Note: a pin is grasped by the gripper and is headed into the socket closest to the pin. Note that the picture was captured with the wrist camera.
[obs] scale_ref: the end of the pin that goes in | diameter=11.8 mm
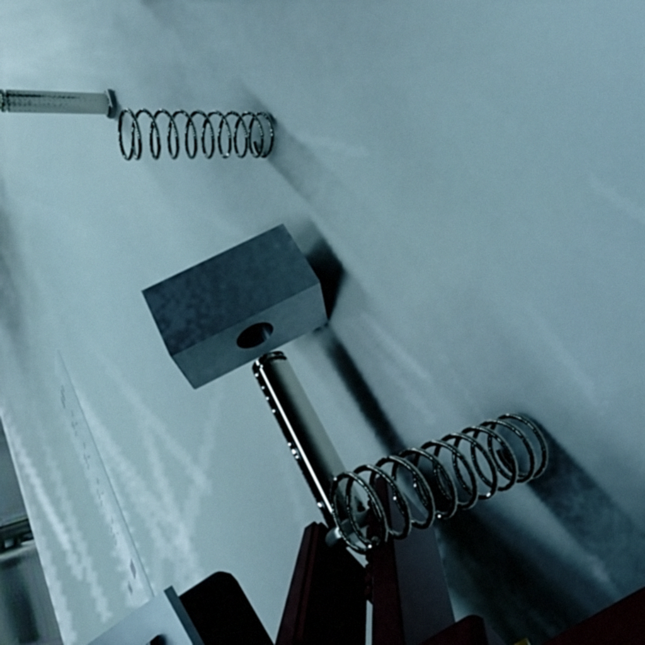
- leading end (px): (268, 361)
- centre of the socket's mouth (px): (255, 335)
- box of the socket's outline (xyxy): [236, 322, 273, 348]
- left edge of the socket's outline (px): (237, 345)
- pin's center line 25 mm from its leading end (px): (302, 428)
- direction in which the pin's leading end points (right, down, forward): [-0.44, -0.76, 0.48]
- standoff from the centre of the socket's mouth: 7.5 mm
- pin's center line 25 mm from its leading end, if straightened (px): (303, 427)
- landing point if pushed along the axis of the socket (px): (258, 343)
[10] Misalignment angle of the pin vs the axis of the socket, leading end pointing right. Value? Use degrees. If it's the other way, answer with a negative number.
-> 1
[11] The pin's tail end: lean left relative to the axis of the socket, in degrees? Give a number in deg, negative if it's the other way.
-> 1
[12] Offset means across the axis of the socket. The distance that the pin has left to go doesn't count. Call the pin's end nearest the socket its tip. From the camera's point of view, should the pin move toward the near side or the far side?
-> Toward the near side.
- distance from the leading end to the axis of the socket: 5.5 mm
